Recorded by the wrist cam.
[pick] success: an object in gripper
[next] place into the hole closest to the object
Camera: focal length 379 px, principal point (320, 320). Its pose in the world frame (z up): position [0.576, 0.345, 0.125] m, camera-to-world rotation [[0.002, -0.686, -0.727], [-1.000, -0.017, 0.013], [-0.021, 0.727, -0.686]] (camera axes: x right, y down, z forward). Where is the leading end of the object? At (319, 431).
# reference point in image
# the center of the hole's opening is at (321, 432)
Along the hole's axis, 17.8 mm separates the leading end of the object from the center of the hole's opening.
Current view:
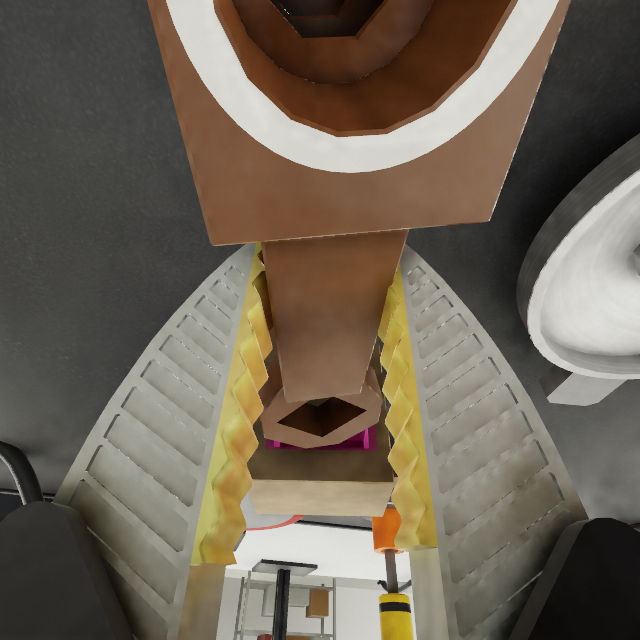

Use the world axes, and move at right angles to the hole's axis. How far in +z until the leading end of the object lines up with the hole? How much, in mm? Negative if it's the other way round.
-8.5
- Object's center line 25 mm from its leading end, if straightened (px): (319, 385)
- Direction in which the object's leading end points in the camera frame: [0.00, 0.68, 0.73]
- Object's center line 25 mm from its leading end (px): (319, 385)
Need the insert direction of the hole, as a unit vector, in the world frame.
[-1.00, -0.01, 0.00]
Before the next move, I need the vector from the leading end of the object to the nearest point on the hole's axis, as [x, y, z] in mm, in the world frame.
[0.0, -0.3, -8.5]
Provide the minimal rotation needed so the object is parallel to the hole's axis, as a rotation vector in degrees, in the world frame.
[0, 0, 0]
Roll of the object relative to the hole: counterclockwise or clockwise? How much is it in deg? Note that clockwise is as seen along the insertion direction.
10 degrees counterclockwise
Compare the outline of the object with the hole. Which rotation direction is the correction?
Clockwise
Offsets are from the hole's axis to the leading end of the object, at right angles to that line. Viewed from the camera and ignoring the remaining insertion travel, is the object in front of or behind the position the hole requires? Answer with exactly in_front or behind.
in_front
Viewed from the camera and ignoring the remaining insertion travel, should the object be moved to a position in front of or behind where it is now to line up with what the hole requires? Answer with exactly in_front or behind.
behind
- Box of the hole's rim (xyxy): [273, 417, 369, 448]
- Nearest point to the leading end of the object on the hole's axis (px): (321, 406)
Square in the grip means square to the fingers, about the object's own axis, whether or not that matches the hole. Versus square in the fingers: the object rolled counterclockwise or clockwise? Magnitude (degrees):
10 degrees counterclockwise
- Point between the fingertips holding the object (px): (327, 274)
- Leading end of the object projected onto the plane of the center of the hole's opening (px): (320, 455)
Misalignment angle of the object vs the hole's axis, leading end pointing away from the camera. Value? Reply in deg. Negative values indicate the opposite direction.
0
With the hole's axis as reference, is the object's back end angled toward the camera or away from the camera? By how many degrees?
0 degrees
